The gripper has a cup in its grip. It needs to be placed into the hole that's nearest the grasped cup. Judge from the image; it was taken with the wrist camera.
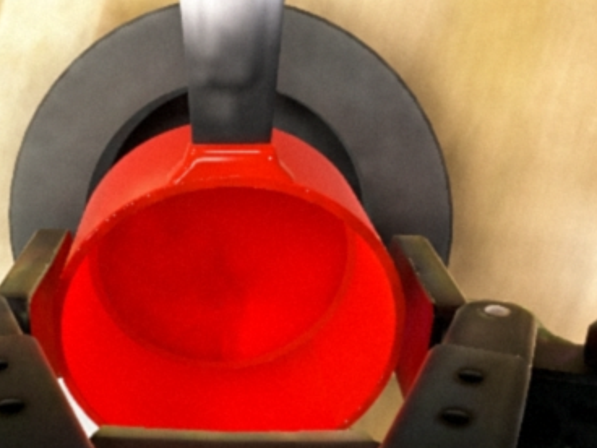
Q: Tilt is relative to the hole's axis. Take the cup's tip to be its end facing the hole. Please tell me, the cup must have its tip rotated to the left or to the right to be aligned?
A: To the right.
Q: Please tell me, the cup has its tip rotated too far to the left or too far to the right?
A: Too far to the left.
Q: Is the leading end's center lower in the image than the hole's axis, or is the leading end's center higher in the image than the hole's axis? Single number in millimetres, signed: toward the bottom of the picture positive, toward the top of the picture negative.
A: +4.3
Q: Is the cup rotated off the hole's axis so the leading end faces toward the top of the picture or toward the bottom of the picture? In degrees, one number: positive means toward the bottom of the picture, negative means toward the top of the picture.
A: -18
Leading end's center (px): [222, 255]
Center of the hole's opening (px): [226, 227]
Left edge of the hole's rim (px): [84, 224]
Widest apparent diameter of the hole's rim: 288 px
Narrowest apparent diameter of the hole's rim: 283 px
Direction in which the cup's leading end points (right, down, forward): [-0.01, -0.43, 0.90]
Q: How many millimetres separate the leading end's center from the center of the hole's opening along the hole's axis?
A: Hard to tell from nearly end-on: about 1 to 19 mm. A look from the side would help.
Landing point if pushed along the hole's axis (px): [226, 246]
